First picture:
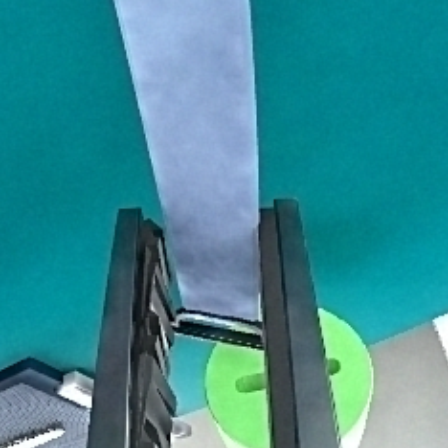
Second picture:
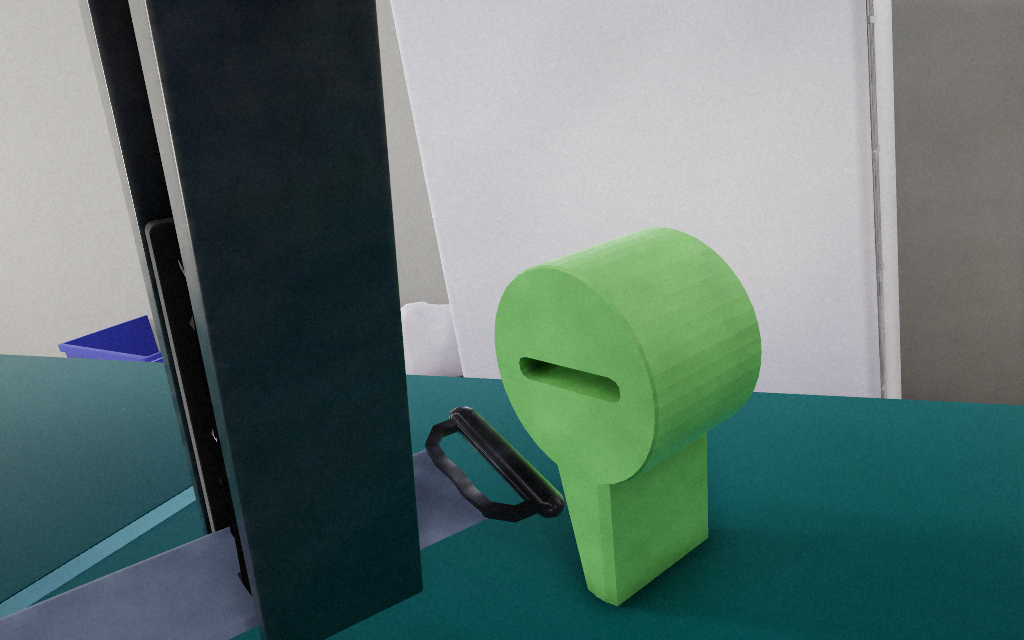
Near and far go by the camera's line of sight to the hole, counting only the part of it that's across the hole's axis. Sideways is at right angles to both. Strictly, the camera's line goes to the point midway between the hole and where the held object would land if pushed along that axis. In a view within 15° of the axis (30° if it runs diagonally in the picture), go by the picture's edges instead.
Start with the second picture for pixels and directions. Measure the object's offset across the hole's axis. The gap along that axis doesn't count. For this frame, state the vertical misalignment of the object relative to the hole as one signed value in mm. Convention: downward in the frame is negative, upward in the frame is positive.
-7.7 mm
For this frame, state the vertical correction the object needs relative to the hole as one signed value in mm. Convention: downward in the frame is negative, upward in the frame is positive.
+7.7 mm
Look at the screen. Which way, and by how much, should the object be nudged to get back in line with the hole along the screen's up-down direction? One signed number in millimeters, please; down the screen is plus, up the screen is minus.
-7.7 mm
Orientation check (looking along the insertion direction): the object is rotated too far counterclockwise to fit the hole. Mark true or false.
False
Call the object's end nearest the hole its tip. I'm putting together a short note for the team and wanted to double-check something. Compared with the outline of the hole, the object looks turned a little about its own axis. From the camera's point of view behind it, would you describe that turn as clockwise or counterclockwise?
Clockwise
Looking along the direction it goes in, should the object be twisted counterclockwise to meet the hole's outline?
Yes.
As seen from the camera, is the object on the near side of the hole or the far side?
near
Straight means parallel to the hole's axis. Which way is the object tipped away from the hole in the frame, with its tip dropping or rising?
dropping
